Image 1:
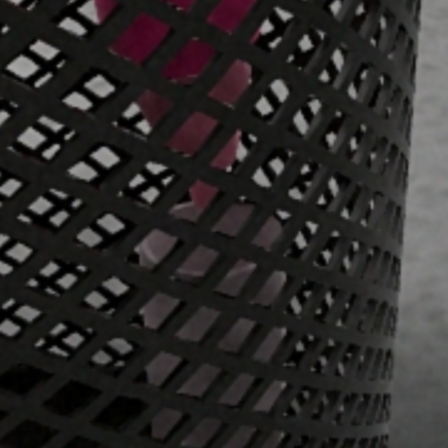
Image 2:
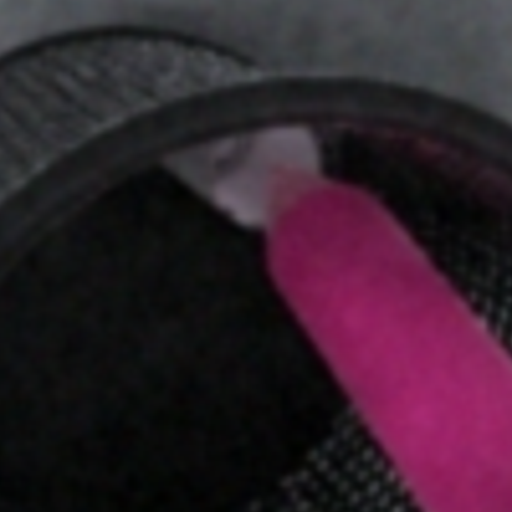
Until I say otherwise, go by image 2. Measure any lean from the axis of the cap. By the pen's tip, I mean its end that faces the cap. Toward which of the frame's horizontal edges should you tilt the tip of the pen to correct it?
Toward the bottom edge
